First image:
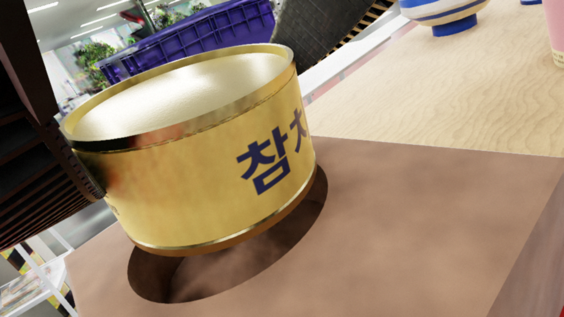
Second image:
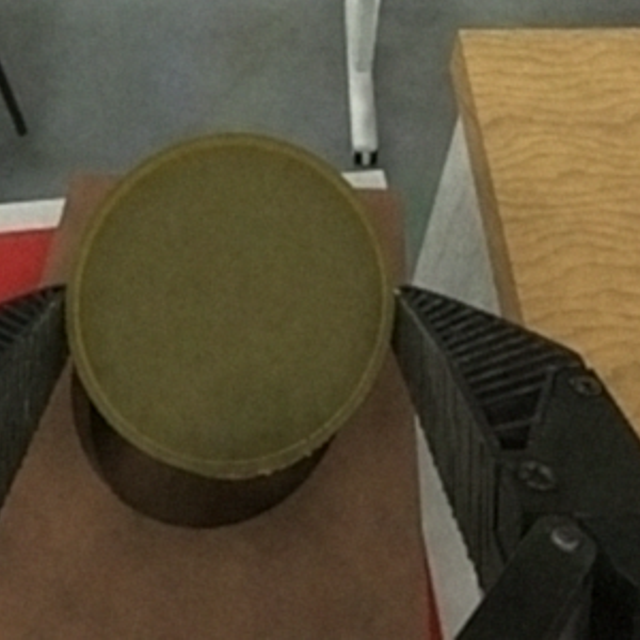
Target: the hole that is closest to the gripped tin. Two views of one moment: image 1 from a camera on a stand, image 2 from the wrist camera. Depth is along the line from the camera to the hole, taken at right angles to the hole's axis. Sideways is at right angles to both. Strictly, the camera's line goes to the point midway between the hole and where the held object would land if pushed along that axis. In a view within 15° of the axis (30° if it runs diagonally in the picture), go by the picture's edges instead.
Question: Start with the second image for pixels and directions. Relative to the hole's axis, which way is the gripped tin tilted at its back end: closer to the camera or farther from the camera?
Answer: closer

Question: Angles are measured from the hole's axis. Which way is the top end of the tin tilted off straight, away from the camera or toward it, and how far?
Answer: Toward the camera, 10 degrees

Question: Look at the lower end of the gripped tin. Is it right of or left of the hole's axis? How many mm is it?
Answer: 9.7 mm right

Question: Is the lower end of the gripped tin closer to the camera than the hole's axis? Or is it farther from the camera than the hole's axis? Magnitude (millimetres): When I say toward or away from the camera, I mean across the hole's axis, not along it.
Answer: 6.6 mm farther

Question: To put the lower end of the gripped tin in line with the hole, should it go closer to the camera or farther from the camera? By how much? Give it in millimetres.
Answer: 6.6 mm closer
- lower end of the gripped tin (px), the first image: (221, 179)
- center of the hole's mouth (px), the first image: (227, 212)
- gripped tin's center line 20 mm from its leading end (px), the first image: (202, 134)
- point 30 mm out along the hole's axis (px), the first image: (187, 140)
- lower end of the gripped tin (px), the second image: (236, 318)
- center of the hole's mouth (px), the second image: (209, 361)
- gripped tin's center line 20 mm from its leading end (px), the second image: (234, 301)
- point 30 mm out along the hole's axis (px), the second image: (198, 320)
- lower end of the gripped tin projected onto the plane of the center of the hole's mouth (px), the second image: (238, 328)
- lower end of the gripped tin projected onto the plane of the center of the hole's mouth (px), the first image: (229, 195)
